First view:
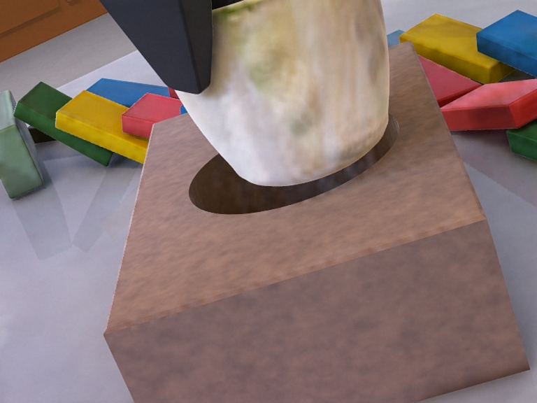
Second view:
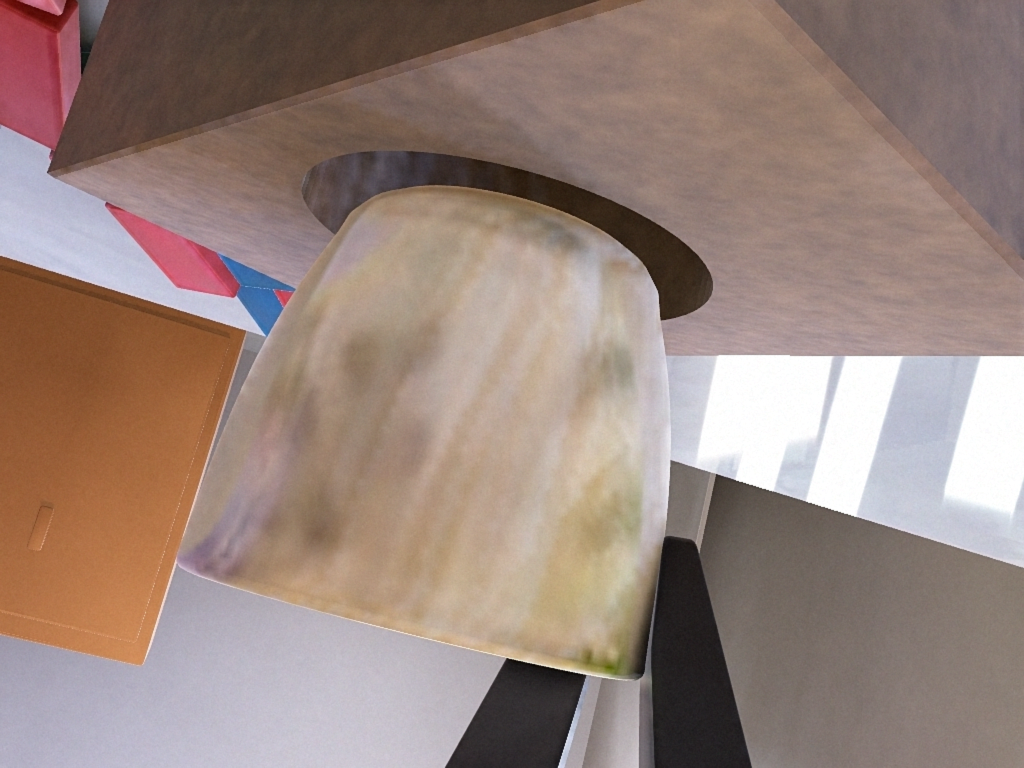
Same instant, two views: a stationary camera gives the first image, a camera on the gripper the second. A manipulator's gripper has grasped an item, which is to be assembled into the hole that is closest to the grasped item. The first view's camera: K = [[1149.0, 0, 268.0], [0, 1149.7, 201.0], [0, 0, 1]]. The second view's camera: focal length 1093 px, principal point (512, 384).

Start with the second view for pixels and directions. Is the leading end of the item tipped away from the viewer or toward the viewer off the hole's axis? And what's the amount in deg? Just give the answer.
Toward, 1°
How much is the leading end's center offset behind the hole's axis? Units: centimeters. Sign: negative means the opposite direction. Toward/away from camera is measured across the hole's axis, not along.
-1.0
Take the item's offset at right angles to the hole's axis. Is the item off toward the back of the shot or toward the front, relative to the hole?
Toward the front
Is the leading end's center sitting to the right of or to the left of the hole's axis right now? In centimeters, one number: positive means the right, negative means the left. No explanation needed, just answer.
0.0
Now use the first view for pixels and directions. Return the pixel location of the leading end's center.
(315, 155)
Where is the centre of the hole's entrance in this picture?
(292, 157)
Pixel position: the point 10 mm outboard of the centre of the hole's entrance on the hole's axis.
(280, 123)
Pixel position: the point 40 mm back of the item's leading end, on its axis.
(263, 10)
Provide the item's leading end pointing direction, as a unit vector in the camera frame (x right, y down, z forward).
[0.33, 0.86, 0.38]
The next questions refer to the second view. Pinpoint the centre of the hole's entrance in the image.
(505, 249)
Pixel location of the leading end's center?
(509, 238)
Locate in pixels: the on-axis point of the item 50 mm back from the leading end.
(410, 620)
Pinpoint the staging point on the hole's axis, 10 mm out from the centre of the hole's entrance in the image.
(487, 316)
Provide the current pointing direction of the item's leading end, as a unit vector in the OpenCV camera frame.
[0.24, -0.95, 0.19]
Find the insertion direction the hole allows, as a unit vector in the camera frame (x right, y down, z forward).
[0.24, -0.95, 0.20]
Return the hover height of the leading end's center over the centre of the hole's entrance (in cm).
0.2 cm
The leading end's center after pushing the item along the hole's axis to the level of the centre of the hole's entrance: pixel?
(512, 225)
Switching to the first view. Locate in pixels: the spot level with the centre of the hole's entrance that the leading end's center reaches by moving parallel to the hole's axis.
(318, 161)
